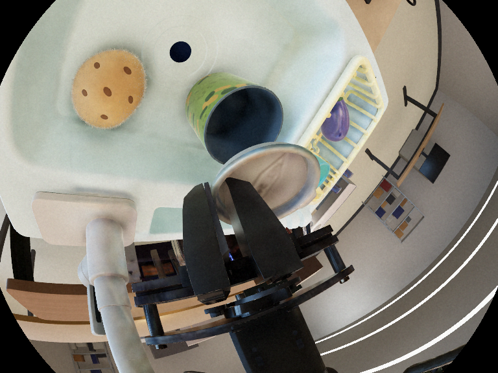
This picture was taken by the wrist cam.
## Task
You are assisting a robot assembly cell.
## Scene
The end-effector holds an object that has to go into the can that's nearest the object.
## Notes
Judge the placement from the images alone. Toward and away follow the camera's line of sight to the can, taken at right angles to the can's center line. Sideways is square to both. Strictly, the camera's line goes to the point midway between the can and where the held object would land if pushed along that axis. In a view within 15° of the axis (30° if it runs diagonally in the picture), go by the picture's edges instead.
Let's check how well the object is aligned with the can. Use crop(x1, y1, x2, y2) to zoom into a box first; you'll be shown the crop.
crop(100, 50, 340, 290)
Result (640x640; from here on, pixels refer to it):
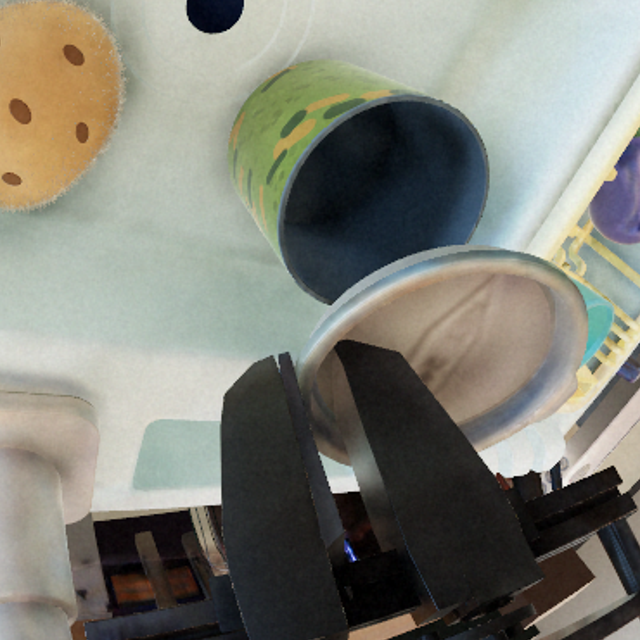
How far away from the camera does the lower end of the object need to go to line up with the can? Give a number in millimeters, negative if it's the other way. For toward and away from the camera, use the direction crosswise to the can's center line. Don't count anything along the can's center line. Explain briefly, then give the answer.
Leading end at x=438, y=356, can at x=394, y=211
Gap along the axis ≈ 39.6 mm
Pushed straight in, it lands at x=358, y=264
Its miss has a component of 12.5 px further from the camera
Scale that way ≈ 2.85 px/mm
Offset = 12.5 / 2.85 = 4.4 mm
Answer: -4.4
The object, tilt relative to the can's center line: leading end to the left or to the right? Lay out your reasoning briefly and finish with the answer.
Leading end at x=438, y=356
10 mm back along its center line: x=454, y=391
If it were straight, that would be at x=464, y=386
The difference has a component of 10.3 px to the left
At about 4.85 px/mm, that's 10.3 / 4.85 = 2.1 mm
Its tail end leans asin(2.1 / 10) = 12° that way, so its leading end points to the right
Answer: right
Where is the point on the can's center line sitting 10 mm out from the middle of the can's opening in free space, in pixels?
x=413, y=228
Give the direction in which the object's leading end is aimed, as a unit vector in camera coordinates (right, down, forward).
[-0.27, -0.72, 0.63]
